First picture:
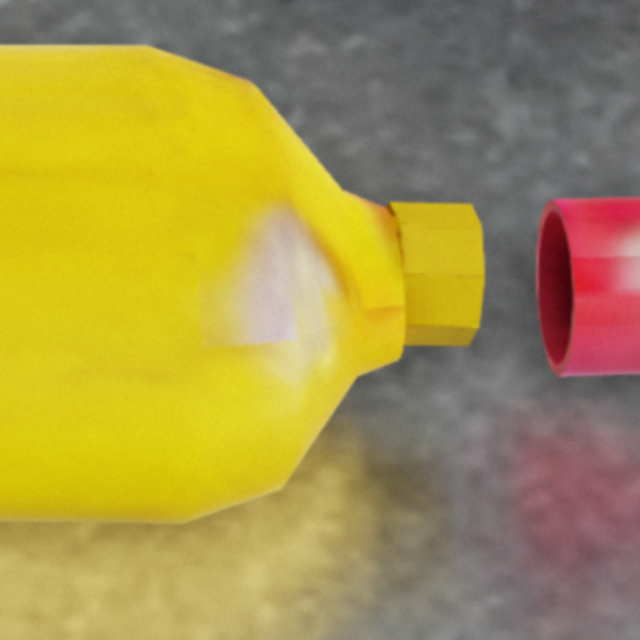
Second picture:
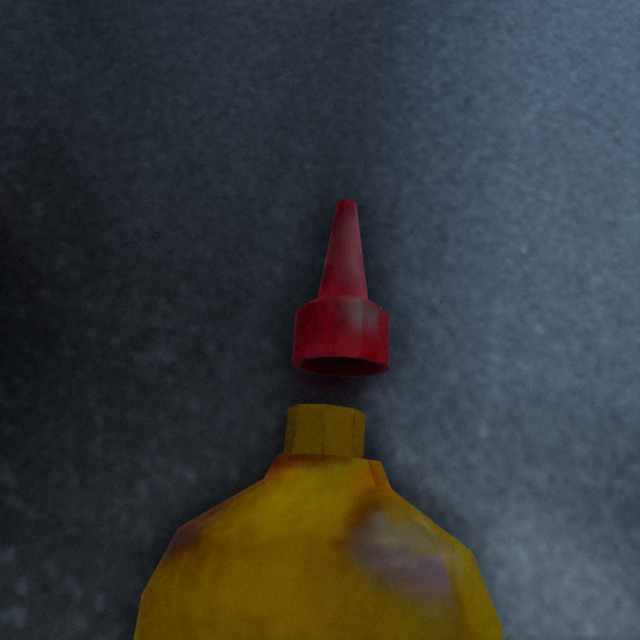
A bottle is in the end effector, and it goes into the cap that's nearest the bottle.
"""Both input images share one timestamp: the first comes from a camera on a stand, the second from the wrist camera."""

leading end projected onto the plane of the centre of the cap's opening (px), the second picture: (329, 365)
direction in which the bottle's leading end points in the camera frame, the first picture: [0.98, 0.02, 0.22]
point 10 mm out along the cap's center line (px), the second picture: (337, 415)

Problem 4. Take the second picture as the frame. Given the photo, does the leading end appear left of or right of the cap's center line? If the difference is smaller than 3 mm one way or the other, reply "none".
none

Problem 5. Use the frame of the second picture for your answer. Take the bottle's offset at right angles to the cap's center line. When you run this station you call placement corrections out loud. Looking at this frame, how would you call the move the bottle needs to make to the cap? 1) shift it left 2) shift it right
2

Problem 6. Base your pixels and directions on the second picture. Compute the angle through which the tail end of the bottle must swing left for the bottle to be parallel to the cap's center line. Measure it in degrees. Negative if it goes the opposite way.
-1
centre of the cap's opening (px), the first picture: (556, 288)

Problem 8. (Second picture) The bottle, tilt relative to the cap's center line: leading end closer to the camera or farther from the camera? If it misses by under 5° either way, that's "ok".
ok

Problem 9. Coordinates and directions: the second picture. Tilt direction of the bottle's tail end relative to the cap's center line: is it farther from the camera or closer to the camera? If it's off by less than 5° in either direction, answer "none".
none
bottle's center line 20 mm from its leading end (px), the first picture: (288, 271)
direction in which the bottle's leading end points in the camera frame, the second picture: [0.08, -0.93, 0.35]
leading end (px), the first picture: (469, 275)
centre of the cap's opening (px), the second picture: (340, 366)
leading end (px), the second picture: (326, 411)
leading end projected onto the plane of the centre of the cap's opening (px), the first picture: (553, 273)
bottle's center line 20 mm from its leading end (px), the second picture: (318, 519)
